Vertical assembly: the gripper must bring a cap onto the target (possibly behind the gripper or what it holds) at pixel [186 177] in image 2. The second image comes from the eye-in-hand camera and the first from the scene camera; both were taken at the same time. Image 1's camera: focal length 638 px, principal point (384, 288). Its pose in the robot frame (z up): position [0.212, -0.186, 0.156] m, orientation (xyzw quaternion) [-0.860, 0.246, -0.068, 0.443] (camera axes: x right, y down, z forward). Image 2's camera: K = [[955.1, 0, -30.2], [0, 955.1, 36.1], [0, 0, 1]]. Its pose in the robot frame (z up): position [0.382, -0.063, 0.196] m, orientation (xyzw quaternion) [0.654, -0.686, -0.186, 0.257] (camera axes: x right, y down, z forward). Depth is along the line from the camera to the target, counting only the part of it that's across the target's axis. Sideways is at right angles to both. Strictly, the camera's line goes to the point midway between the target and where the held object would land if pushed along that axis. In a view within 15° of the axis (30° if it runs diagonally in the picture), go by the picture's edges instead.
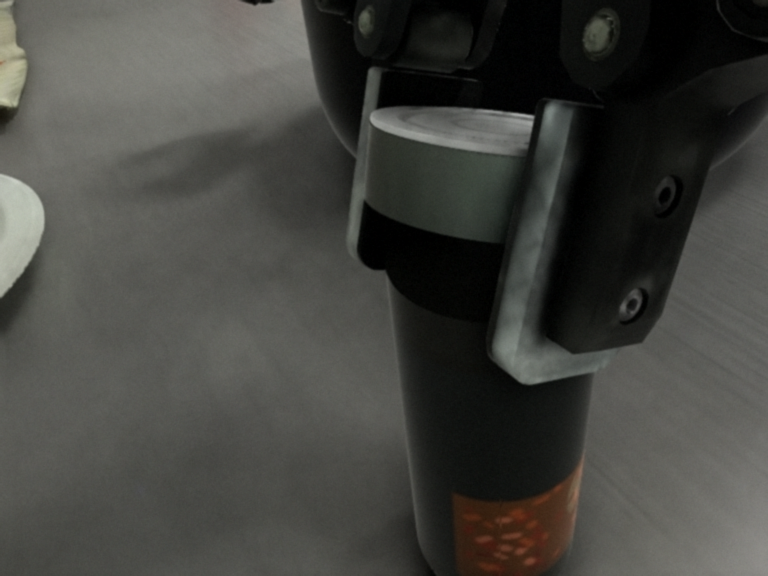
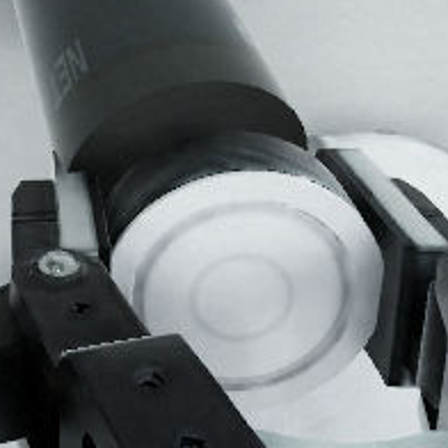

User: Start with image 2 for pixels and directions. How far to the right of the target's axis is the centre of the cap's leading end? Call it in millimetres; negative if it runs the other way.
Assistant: 0.9
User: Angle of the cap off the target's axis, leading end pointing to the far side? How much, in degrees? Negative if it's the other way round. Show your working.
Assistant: If it were straight, the cap would be seen about 53° from end-on
It's seen about 35° from end-on
Its back end leans 53 - 35 = 18° to the near side, so its leading end points to the far side
Final answer: 18
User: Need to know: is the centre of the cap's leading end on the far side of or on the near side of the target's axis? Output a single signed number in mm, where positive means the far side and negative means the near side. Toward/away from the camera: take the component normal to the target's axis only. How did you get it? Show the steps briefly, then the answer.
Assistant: Image 2: leading end at (221, 248), target at (186, 177)
Image 1: leading end at (485, 205), target at (494, 251)
Let g be the gap along the axis, d the offset away from image 2's camera, and s the offset to the right in image 2
s ≈ 0.9 mm
In image 2 it looks 12.0 mm out along the axis: 0.75 g + 0.66 d = 12.0
In image 1 it looks 7.6 mm out along the axis: 0.83 g - 0.48 d - 0.28 s = 7.6
Solving: g = 12.1 mm, d = 4.5 mm
Final answer: 4.5
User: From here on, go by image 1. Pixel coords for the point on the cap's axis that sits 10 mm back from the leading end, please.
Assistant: (494, 144)
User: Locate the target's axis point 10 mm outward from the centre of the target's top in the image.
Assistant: (494, 203)
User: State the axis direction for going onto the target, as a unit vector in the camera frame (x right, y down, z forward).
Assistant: [0.10, 0.79, 0.60]
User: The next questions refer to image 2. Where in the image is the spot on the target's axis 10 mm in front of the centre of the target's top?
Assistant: (205, 223)
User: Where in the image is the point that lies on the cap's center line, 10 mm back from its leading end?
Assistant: (237, 287)
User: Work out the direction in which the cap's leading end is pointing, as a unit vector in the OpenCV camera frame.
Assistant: [0.02, -0.34, 0.94]
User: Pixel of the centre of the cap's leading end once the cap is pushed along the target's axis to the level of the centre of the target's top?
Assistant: (198, 192)
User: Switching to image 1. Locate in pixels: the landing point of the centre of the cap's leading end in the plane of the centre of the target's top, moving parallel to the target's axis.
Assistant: (485, 265)
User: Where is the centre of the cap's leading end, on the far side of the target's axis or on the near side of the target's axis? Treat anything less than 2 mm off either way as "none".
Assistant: Near side
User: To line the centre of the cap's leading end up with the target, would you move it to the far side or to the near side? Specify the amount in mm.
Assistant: Far side, 4.2 mm
